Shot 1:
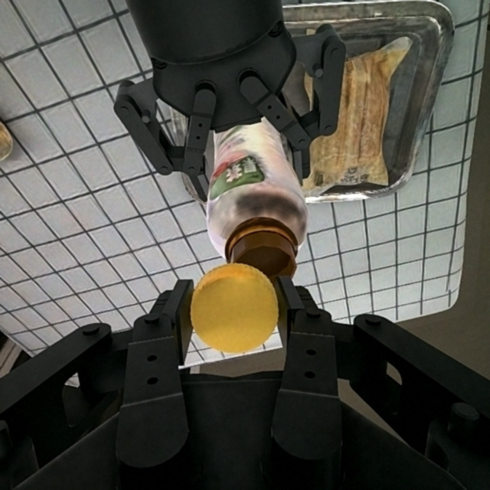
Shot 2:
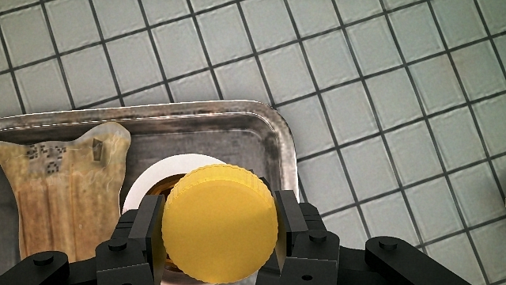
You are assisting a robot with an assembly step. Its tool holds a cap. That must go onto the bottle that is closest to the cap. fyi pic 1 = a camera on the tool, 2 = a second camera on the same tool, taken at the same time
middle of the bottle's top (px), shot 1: [263, 269]
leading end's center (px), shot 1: [234, 302]
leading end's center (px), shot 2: [220, 216]
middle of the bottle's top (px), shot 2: [181, 223]
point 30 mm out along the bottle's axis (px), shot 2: [172, 226]
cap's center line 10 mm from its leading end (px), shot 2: [220, 228]
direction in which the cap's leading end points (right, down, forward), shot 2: [-0.05, -0.27, 0.96]
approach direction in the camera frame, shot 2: [-0.03, 0.12, 0.99]
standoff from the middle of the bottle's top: 1.97 cm
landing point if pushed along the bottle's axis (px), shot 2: [221, 215]
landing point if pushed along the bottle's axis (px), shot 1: [233, 273]

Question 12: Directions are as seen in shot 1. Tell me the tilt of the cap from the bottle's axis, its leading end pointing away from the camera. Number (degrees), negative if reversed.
22

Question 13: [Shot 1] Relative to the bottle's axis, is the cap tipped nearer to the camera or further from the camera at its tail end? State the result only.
nearer

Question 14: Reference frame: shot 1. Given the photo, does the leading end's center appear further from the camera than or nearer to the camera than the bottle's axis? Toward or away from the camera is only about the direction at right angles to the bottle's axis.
further

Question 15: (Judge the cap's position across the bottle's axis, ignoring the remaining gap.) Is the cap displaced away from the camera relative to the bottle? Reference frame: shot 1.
Yes
